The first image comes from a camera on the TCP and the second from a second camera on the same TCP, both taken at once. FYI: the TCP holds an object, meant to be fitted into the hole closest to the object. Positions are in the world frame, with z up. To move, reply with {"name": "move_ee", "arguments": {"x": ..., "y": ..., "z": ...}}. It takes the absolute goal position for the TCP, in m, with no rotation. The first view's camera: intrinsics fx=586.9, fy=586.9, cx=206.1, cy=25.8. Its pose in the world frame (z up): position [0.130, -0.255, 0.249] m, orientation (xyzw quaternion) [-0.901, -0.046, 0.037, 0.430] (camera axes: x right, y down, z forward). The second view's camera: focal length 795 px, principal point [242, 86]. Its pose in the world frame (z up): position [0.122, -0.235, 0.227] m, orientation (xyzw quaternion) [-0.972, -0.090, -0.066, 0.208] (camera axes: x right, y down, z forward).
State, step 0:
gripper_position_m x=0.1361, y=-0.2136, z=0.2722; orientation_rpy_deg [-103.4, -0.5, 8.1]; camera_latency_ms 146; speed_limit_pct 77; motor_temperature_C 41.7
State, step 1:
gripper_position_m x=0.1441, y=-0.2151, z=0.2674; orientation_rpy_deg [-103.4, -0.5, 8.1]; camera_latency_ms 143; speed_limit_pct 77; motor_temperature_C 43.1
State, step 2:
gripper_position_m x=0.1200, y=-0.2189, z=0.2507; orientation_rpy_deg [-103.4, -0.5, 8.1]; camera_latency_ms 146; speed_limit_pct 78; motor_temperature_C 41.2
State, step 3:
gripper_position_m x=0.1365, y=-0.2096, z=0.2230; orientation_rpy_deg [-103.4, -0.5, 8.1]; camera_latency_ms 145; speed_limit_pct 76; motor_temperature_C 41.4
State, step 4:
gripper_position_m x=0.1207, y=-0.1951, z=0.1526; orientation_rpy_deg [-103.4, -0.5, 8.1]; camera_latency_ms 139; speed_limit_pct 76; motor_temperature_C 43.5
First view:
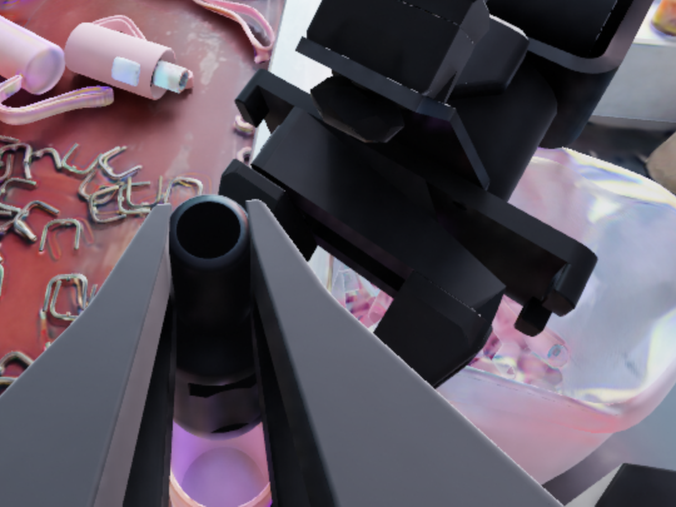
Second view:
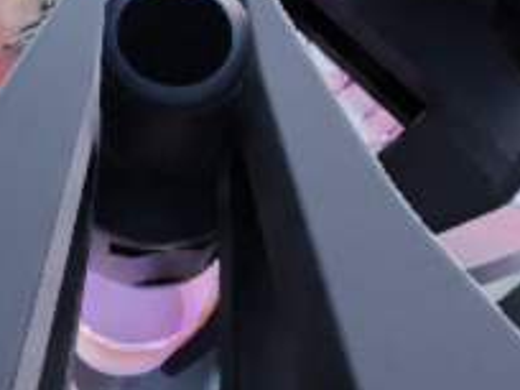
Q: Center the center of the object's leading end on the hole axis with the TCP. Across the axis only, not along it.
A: {"name": "move_ee", "arguments": {"x": 0.1217, "y": -0.1988, "z": 0.1526}}
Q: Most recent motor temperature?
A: 43.5 C
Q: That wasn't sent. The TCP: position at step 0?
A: x=0.1361, y=-0.2136, z=0.2722
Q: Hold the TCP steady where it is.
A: {"name": "move_ee", "arguments": {"x": 0.1207, "y": -0.1951, "z": 0.1526}}
